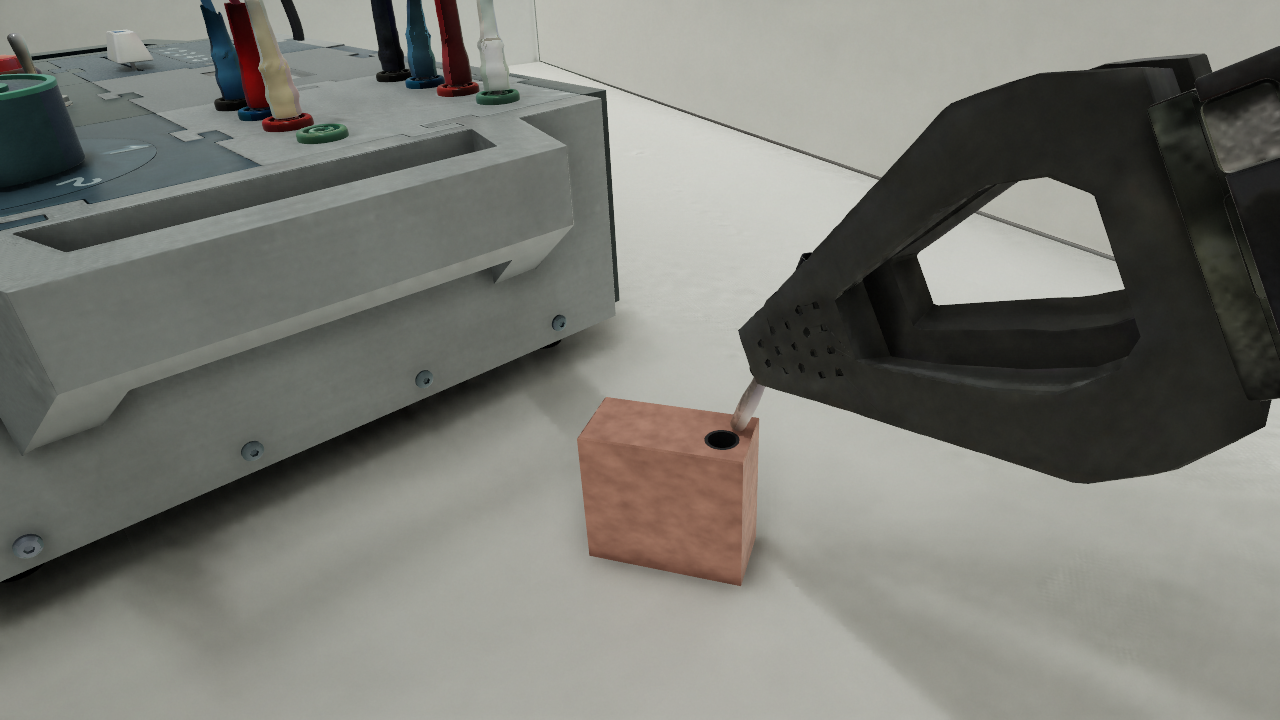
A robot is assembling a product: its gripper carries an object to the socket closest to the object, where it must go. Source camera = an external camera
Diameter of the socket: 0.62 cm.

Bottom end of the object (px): (736, 428)
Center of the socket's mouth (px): (721, 439)
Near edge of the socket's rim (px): (721, 448)
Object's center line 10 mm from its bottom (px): (751, 393)
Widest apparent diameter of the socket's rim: 29 px
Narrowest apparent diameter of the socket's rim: 16 px
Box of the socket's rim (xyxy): [707, 431, 736, 447]
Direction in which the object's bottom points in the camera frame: [-0.27, 0.79, 0.55]
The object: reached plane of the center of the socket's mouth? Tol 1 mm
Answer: Yes
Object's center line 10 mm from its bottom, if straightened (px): (736, 389)
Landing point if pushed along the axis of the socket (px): (736, 430)
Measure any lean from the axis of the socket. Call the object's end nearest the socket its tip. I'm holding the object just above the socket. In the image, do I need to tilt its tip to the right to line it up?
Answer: Yes
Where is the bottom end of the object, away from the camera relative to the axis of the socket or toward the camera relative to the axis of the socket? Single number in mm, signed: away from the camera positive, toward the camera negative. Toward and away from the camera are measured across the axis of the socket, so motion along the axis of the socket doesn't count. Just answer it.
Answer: 3.5
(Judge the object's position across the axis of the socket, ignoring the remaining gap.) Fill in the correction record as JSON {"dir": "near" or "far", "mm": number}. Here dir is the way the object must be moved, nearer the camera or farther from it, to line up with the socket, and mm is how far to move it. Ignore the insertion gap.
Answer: {"dir": "near", "mm": 3.5}
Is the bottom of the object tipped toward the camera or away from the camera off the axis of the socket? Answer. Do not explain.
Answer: Away
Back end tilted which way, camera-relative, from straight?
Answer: Toward the camera.
